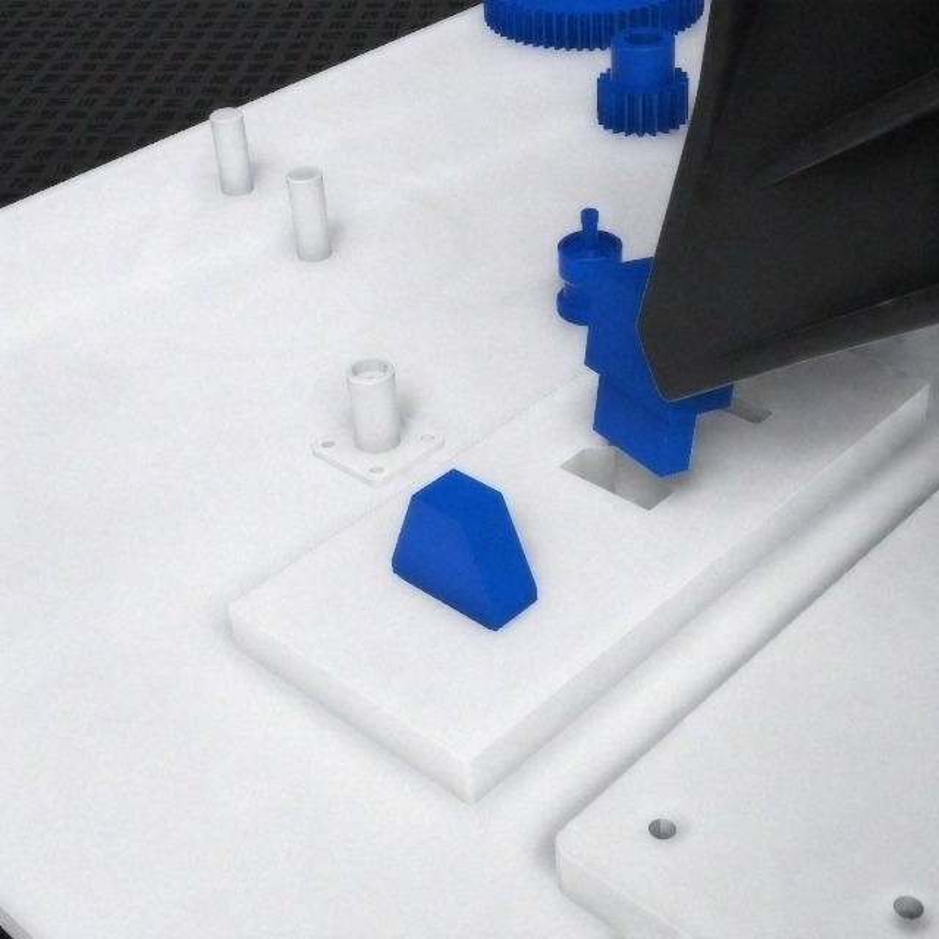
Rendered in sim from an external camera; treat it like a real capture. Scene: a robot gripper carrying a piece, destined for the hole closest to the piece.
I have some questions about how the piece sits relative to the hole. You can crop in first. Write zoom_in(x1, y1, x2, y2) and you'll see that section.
zoom_in(510, 320, 810, 620)
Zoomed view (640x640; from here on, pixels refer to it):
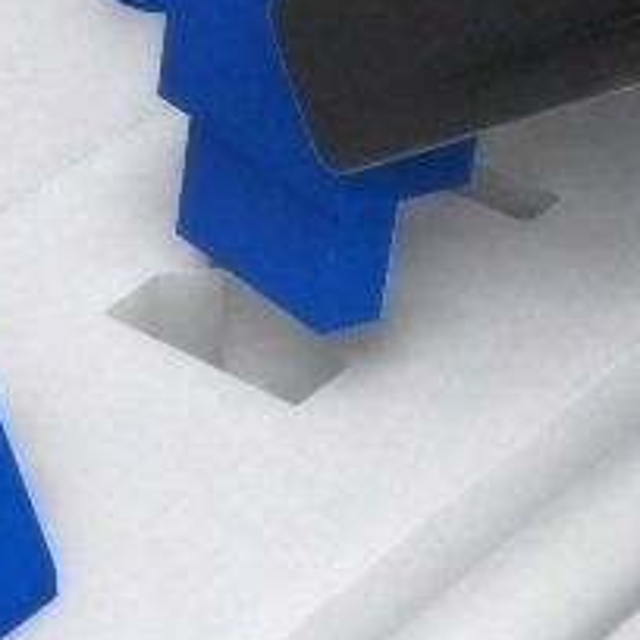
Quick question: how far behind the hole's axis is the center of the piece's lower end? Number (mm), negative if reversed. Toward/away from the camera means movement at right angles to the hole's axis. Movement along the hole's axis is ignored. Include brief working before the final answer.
Lower end at (291, 271), hole at (239, 325)
Gap along the axis ≈ 9.3 mm
Pushed straight in, it lands at (290, 373)
Its miss has a component of 47.9 px toward the viewer
Scale that way ≈ 7.93 px/mm
Offset = 47.9 / 7.93 = 6.0 mm
Answer: -6.0
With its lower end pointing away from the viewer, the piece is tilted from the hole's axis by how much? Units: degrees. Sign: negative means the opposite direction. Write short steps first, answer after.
If it were straight, the piece would be seen about 55° from end-on
It's seen about 63° from end-on
Its upper end leans 63 - 55 = 8° away from the viewer, so its lower end points toward the viewer
Answer: -8
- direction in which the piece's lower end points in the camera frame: [-0.07, 0.87, 0.48]
